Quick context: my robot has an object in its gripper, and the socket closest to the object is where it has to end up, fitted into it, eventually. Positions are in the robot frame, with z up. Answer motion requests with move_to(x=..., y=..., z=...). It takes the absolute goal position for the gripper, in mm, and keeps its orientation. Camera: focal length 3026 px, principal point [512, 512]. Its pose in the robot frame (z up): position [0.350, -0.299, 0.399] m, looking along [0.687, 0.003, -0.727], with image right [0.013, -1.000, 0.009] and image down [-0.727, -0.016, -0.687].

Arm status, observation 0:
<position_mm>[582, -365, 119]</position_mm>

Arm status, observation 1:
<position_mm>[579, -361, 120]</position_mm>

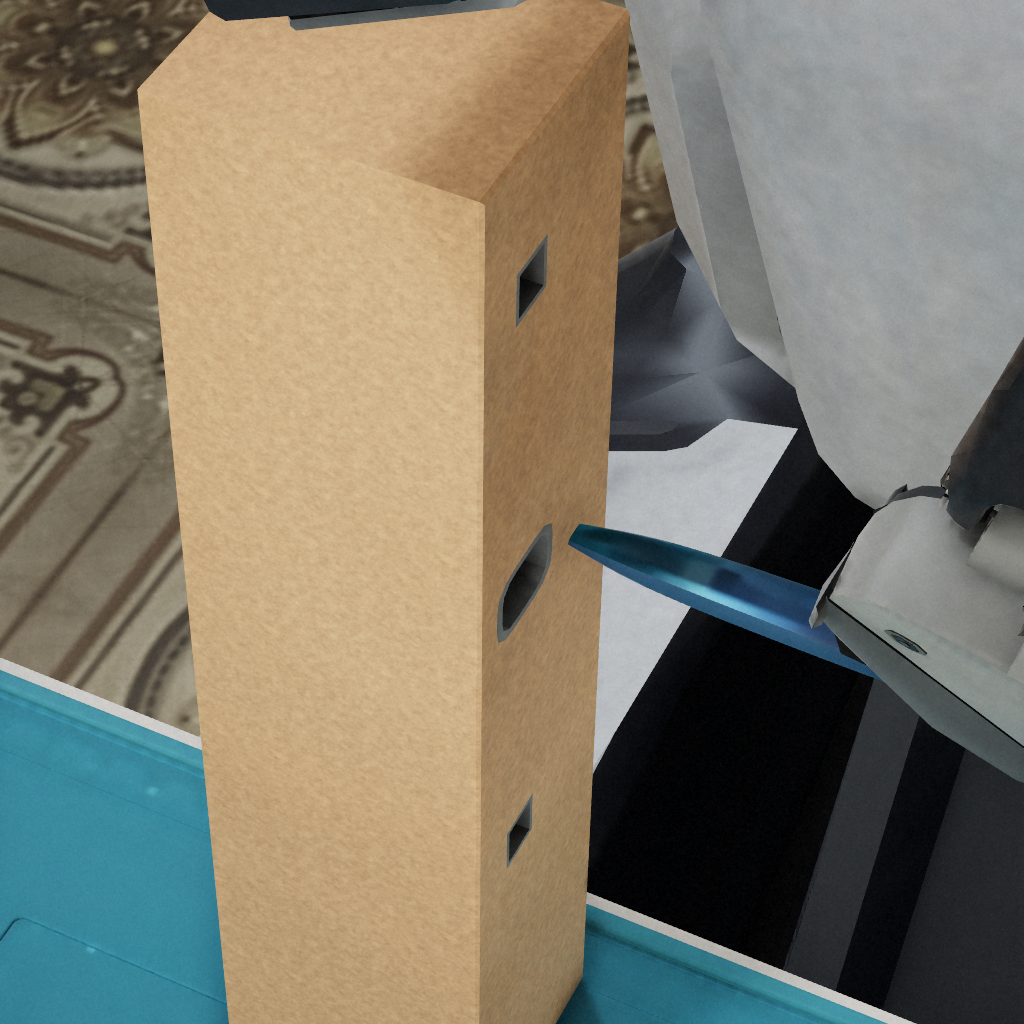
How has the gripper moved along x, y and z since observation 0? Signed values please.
[-3, 4, 1]
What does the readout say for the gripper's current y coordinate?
-361 mm
